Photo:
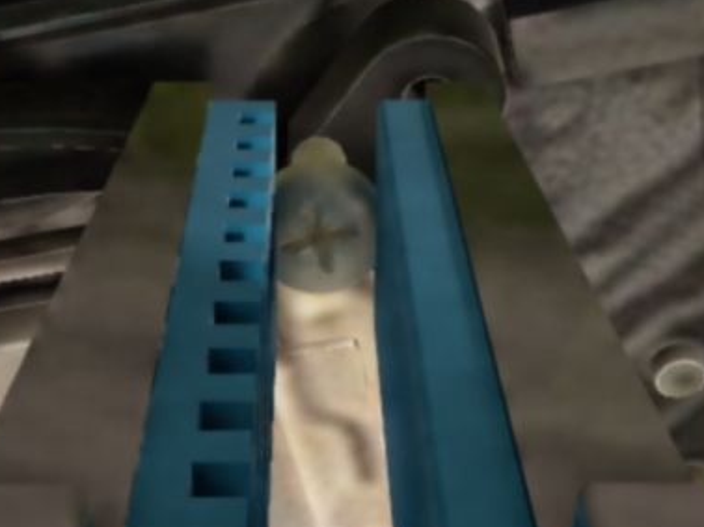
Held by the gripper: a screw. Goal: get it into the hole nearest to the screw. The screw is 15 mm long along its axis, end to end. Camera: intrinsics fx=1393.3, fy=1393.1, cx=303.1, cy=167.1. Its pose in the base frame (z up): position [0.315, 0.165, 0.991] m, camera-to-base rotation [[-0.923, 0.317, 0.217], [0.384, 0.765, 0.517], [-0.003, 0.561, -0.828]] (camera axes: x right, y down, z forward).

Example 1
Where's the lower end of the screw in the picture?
(318, 161)
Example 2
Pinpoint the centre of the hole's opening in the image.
(430, 102)
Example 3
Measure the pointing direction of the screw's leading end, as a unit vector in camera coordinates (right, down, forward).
[0.01, -0.32, 0.95]
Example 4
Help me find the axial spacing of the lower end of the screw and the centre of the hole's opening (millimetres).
7.9 mm
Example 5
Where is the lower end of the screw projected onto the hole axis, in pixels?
(438, 159)
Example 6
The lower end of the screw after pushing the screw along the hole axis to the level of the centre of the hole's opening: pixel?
(317, 103)
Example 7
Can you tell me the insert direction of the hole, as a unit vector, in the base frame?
[0.00, 0.00, -1.00]
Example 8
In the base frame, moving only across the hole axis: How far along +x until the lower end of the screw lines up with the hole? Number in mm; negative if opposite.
-8.0
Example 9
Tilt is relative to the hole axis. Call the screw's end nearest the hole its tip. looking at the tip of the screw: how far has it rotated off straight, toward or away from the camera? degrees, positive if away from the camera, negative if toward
+16°
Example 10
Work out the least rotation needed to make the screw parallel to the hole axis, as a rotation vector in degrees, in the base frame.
[-15, 6, 0]
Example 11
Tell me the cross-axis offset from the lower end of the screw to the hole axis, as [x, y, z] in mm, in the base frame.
[-8.0, 3.2, 0.0]
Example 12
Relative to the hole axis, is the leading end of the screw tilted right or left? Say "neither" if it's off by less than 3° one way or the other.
neither
